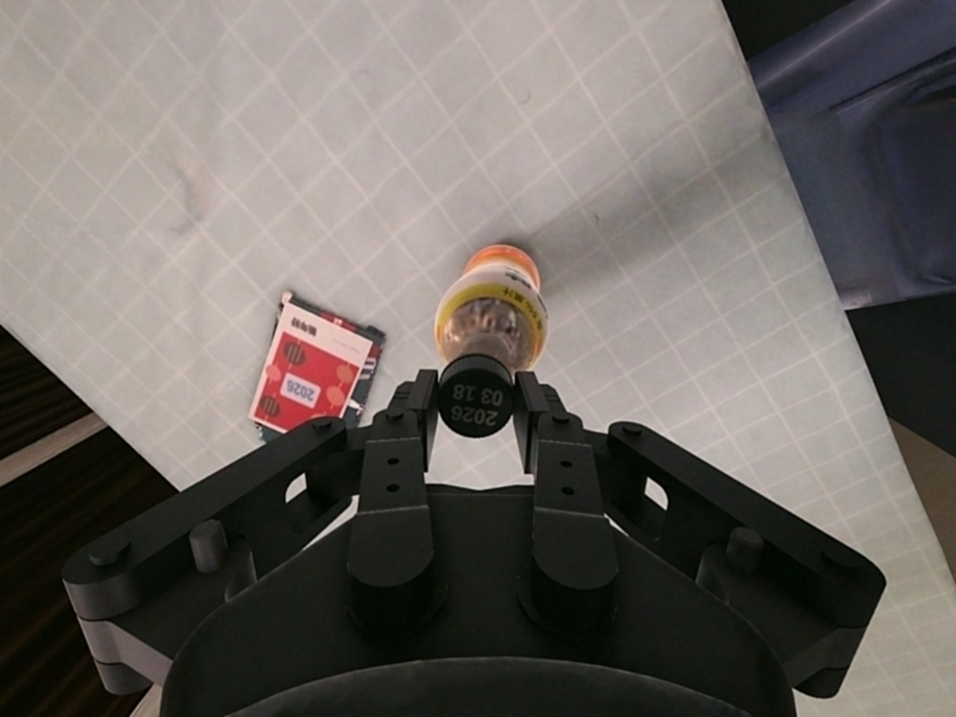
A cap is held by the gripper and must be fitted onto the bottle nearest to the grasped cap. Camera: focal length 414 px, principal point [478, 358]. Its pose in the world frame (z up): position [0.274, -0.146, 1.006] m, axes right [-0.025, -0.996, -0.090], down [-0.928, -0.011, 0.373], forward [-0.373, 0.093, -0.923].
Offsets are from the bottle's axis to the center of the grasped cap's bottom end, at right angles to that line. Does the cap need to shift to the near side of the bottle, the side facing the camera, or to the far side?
far
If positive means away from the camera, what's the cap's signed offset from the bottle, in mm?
-1.9 mm
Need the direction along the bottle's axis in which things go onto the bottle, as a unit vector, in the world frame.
[0.00, 0.00, -1.00]
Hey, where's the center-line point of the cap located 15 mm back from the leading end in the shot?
[476, 403]
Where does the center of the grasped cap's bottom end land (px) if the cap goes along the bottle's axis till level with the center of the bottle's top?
[480, 366]
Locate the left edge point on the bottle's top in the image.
[455, 365]
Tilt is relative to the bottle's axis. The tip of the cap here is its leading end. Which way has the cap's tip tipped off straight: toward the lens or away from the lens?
Away from the lens, by 4°.
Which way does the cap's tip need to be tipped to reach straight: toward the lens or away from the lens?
Toward the lens, by 4°.
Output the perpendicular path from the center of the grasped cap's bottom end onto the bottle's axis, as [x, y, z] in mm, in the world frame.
[-2.1, -0.9, 0.0]
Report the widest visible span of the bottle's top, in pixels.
55 px
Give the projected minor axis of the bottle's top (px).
49 px
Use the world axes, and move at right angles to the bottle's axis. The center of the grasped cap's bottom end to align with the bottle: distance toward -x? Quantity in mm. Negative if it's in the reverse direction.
2.1
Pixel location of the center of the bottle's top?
[482, 370]
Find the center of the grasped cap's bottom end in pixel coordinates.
[476, 387]
